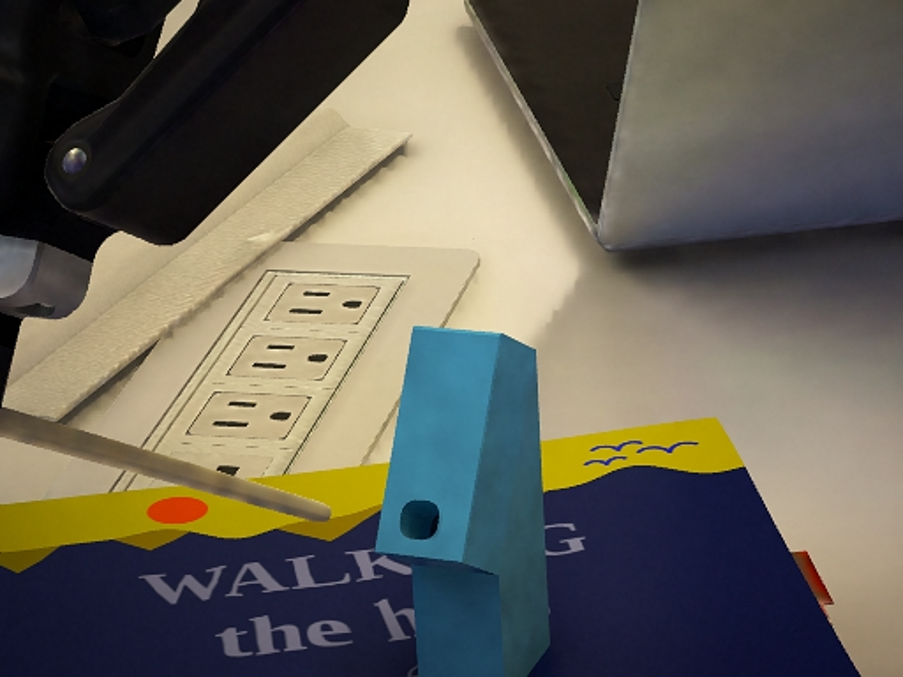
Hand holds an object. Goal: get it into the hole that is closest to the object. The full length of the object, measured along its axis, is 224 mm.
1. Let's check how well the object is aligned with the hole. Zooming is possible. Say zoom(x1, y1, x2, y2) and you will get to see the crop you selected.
zoom(210, 397, 490, 677)
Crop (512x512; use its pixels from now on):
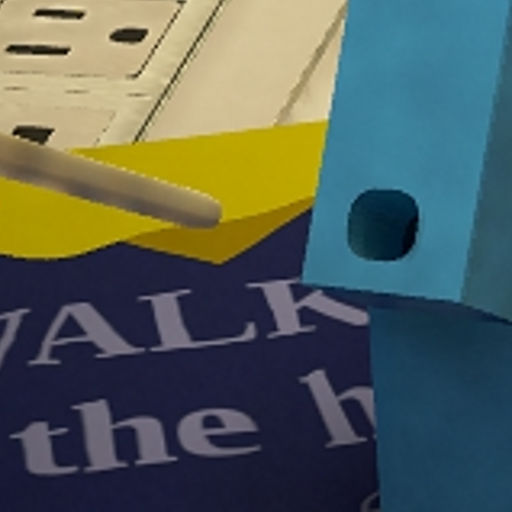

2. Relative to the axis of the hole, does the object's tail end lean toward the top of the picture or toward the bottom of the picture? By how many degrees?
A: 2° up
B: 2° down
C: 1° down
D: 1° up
B

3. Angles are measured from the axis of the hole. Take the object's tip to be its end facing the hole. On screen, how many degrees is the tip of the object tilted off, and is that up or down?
2°, up

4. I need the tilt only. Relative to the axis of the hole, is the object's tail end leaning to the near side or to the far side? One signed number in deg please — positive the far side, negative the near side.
0

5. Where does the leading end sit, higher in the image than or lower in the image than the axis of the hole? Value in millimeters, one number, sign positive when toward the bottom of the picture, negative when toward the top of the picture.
5.1

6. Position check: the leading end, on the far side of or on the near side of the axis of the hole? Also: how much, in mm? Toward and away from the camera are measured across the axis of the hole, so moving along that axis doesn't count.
Far side, 5.7 mm

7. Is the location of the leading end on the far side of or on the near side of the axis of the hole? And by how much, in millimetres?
Far side, 5.7 mm

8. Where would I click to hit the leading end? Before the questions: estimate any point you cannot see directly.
(209, 213)

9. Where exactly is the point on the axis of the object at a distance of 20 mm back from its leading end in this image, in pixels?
(114, 187)

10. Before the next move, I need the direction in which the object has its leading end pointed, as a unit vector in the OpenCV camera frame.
[0.46, 0.18, 0.87]

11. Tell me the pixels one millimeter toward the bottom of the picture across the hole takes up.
9.3

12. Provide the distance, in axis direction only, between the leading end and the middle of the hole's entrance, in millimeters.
26.1 mm

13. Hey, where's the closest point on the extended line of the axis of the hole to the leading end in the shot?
(270, 184)

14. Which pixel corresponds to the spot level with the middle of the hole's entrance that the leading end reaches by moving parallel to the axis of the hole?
(323, 253)

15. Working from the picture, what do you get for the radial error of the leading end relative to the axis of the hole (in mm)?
7.6 mm
